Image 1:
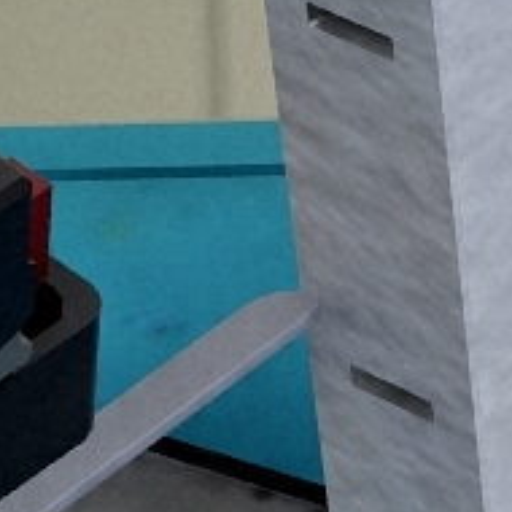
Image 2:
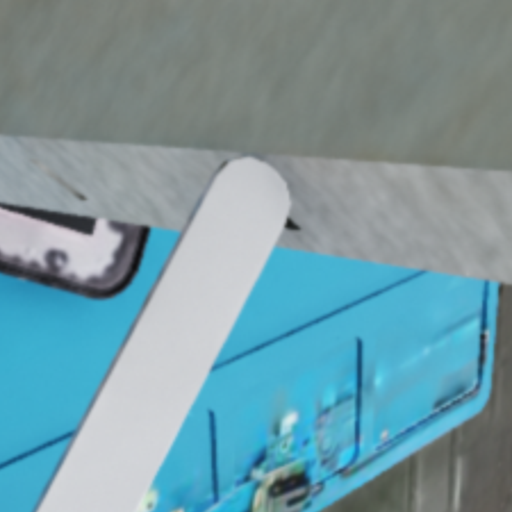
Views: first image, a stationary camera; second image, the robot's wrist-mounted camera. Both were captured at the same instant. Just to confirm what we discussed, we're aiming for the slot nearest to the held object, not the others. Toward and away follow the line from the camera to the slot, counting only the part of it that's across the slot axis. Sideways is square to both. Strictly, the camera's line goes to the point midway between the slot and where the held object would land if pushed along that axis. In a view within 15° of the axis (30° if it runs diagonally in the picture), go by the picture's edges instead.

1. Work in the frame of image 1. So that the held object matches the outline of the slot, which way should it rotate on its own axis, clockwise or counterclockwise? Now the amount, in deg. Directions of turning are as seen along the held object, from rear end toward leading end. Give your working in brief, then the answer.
Across its leading end, its midline runs from [302, 289] to [307, 301]
Matched to the slot, that would run from [304, 290] to [305, 301]
So it's rolled about 17° counterclockwise
Final answer: Clockwise, 17°

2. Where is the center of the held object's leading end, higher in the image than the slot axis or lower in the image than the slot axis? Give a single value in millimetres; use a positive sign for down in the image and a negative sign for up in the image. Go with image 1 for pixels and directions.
-9.2

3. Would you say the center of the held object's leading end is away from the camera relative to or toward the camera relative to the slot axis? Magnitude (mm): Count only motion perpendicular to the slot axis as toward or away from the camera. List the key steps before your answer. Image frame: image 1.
Image 1: leading end at [304, 295], slot at [392, 393]
Image 2: leading end at [267, 165], slot at [268, 205]
Let g be the gap along the axis, d the offset away from image 1's camera, and s the offset downward in image 1
s ≈ -9.2 mm
In image 1 it looks 0.8 mm out along the axis: 0.83 g + 0.55 d + 0.01 s = 0.8
In image 2 it looks -1.5 mm across the axis (right is positive): -1.0 d + 0.06 s = -1.5
Solving: g = 0.4 mm, d = 0.9 mm
Final answer: Away, 0.9 mm
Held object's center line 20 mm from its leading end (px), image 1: [105, 442]
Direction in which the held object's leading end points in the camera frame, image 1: [0.61, -0.52, 0.61]
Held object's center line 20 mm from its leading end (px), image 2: [141, 404]
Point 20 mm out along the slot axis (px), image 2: [158, 420]
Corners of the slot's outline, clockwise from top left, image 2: [233, 178], [249, 179], [303, 231], [286, 228]
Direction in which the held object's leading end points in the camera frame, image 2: [0.46, -0.88, 0.10]
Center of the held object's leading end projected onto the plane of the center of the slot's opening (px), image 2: [269, 160]
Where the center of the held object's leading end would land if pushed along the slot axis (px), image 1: [309, 292]

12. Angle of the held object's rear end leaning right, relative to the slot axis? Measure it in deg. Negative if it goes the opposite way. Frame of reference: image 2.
0
